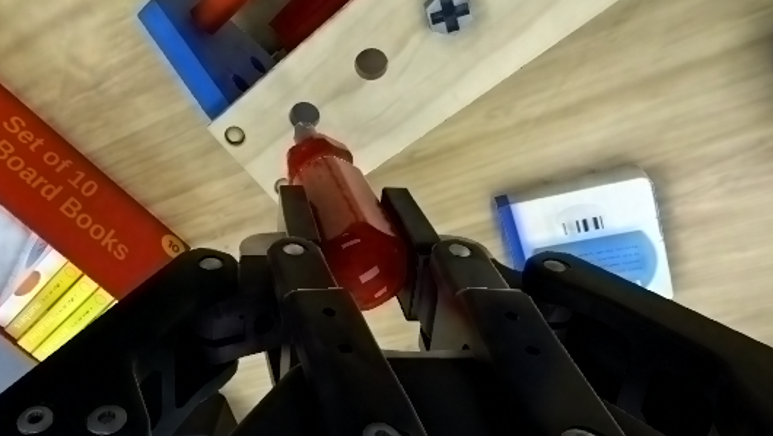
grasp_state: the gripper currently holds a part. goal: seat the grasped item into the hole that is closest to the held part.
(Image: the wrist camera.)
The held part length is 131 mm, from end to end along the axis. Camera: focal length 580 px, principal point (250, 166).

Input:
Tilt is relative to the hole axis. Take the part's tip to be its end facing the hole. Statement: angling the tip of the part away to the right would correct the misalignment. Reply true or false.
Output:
true
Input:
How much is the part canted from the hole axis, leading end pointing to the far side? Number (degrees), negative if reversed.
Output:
10
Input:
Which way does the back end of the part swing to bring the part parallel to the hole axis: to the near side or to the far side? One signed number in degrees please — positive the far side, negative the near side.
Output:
10
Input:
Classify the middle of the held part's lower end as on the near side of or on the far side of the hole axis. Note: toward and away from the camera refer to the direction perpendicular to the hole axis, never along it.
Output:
Near side
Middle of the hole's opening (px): (304, 116)
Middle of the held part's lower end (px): (301, 125)
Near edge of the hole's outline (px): (309, 103)
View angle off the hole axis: 23 degrees
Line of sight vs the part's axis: 17 degrees
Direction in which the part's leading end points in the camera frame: [-0.03, -0.34, 0.94]
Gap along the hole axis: 18 mm
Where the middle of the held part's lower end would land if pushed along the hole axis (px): (306, 111)
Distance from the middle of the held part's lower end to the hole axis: 3 mm
